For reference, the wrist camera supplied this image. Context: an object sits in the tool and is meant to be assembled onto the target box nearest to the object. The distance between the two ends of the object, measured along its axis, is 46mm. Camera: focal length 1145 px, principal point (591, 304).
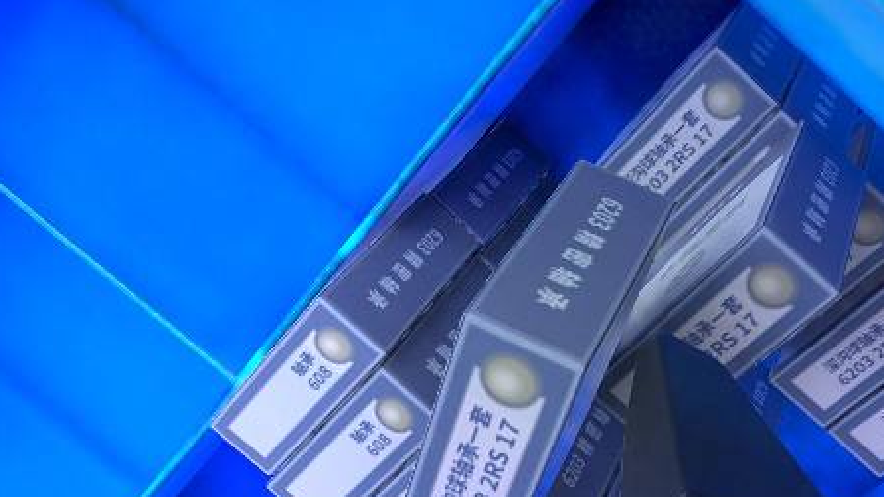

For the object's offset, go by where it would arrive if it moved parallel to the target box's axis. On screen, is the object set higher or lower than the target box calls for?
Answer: lower
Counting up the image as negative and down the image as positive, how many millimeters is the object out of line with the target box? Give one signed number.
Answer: +5 mm
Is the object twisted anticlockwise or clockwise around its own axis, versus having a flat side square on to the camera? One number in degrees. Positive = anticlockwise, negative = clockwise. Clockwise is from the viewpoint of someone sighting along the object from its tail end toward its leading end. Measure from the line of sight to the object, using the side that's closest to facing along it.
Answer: +7.8
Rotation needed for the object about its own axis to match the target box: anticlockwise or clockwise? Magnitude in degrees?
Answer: 20.2° clockwise
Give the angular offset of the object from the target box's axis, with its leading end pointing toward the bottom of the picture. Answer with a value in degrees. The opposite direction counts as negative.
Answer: -1.0
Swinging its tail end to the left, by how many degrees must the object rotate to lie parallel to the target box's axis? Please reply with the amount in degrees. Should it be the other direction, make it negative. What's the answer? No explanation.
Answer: +0.1
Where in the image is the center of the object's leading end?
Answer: (583, 295)
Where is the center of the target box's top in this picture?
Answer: (667, 156)
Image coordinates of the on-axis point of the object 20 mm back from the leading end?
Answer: (542, 363)
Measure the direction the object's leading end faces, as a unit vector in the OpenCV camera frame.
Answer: [0.29, -0.50, 0.82]
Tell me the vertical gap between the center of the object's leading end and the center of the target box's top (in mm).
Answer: 47
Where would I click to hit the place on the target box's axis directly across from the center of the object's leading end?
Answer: (595, 269)
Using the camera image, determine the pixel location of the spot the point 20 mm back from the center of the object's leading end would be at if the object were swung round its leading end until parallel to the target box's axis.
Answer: (542, 361)
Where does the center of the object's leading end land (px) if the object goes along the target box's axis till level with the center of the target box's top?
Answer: (656, 178)
